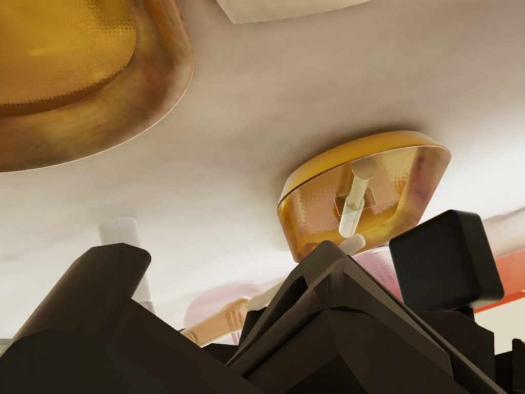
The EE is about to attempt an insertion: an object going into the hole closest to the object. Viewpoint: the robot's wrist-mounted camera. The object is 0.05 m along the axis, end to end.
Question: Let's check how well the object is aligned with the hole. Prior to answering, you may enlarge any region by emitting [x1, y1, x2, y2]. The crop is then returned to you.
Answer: [220, 250, 320, 350]
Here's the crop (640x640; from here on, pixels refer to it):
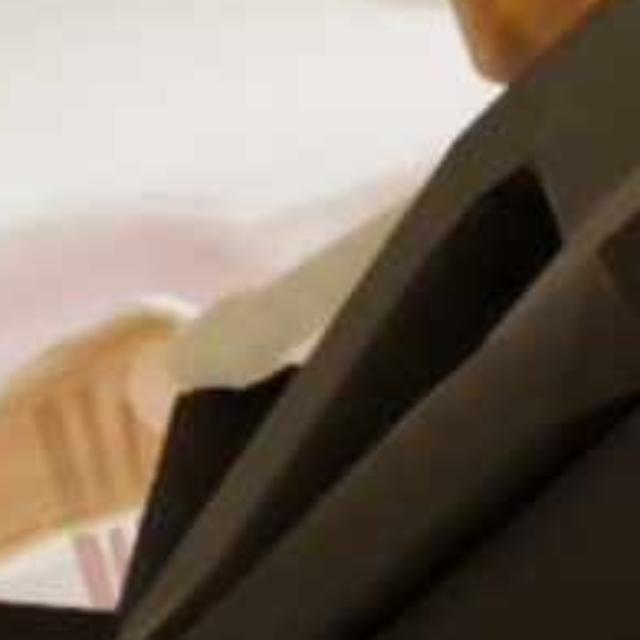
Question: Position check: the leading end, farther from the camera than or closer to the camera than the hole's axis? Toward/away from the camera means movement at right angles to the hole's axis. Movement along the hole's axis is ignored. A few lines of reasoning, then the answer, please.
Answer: Leading end at (201, 364), hole at (170, 391)
Gap along the axis ≈ 0.3 mm
Pushed straight in, it lands at (197, 367)
Its miss has a component of 35.6 px farther from the camera
Scale that way ≈ 17.02 px/mm
Offset = 35.6 / 17.02 = 2.1 mm
Final answer: Farther
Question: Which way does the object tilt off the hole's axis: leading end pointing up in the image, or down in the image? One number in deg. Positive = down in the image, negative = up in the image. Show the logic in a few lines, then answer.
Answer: Leading end at (201, 364)
10 mm back along its center line: (317, 293)
If it were straight, that would be at (316, 291)
The difference has a component of 2.2 px down in the image
At about 22.35 px/mm, that's 2.2 / 22.35 = 0.1 mm
Its back end leans asin(0.1 / 10) = 1° that way, so its leading end points up in the image
Final answer: -1
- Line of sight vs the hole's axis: 37°
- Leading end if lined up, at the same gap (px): (173, 388)
